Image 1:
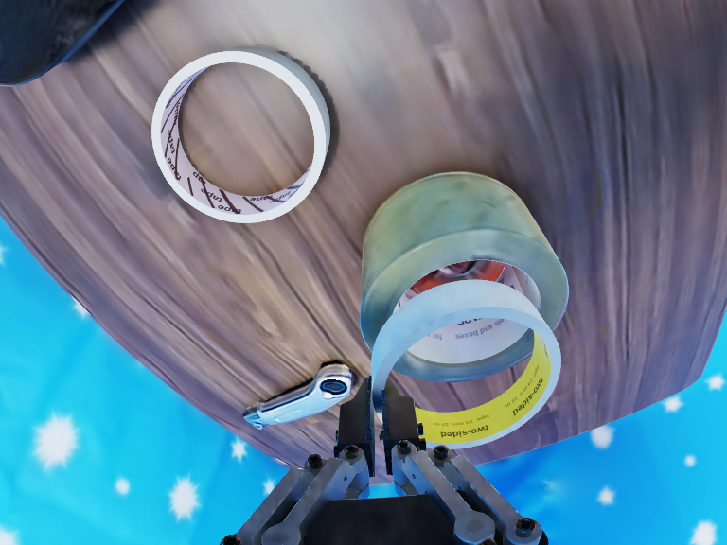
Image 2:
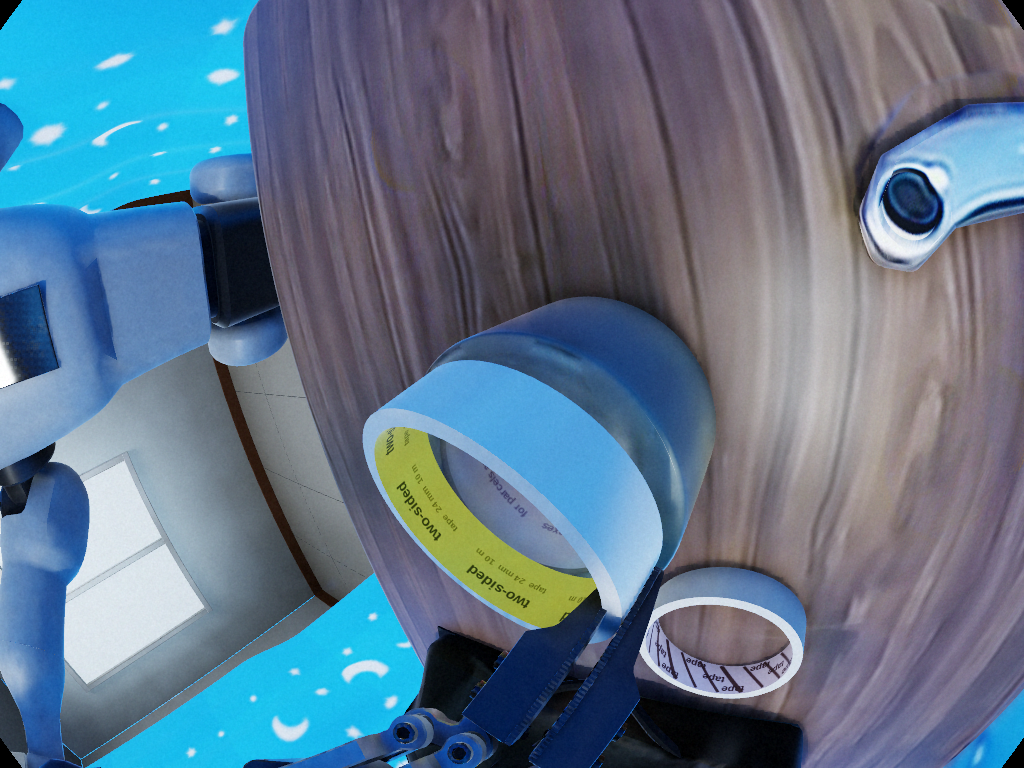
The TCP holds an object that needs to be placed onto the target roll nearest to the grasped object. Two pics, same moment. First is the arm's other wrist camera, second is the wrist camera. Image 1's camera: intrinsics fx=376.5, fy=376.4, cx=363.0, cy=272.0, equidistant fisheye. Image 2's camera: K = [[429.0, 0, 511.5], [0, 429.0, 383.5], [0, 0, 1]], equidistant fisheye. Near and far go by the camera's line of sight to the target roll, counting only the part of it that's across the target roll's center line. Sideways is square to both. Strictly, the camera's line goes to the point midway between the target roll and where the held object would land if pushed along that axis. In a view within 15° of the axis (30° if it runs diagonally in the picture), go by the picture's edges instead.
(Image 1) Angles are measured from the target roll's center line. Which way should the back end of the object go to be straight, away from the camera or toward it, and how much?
Away from the camera, 12 degrees.
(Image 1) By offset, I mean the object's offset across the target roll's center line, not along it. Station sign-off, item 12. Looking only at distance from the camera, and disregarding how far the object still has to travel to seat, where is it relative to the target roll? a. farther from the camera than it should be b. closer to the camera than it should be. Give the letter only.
a
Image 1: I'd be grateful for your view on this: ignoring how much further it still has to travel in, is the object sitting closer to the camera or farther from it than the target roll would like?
farther
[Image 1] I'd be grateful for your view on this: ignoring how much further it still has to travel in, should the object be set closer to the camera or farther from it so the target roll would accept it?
closer
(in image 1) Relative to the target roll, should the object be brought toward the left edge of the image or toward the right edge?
It should be brought toward the right edge.
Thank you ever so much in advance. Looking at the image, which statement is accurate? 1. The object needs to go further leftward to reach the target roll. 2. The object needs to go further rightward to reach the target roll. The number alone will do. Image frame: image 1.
2
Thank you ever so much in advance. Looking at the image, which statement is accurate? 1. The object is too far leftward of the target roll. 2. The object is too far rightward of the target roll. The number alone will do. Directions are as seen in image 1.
1
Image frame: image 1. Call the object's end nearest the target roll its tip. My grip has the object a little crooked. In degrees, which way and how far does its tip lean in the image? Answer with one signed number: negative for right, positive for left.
5°
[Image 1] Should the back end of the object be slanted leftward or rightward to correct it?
It should be slanted leftward.
